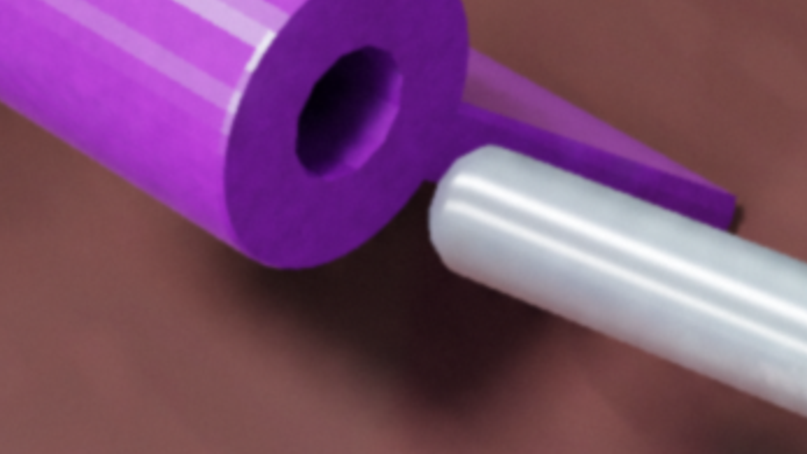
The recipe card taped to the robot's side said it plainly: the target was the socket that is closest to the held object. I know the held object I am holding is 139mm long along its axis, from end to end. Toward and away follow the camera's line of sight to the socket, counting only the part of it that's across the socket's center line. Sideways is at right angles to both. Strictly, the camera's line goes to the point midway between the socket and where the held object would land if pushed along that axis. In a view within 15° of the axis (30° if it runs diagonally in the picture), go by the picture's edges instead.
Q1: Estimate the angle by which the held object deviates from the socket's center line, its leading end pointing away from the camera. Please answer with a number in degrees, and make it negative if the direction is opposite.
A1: 4

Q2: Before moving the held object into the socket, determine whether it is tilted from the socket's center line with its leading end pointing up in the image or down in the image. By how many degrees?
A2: Down, 7°

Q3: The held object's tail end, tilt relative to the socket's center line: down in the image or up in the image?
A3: Up

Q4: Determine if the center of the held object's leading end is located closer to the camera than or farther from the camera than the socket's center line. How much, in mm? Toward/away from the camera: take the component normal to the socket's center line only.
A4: Closer, 1 mm
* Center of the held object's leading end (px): (458, 201)
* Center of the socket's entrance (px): (349, 113)
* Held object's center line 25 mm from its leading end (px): (720, 305)
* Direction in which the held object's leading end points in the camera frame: [-0.72, -0.23, 0.66]
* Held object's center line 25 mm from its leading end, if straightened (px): (712, 351)
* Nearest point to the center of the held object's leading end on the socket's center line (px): (476, 188)
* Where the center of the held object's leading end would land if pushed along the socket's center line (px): (331, 125)
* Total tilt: 8°
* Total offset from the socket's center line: 2 mm
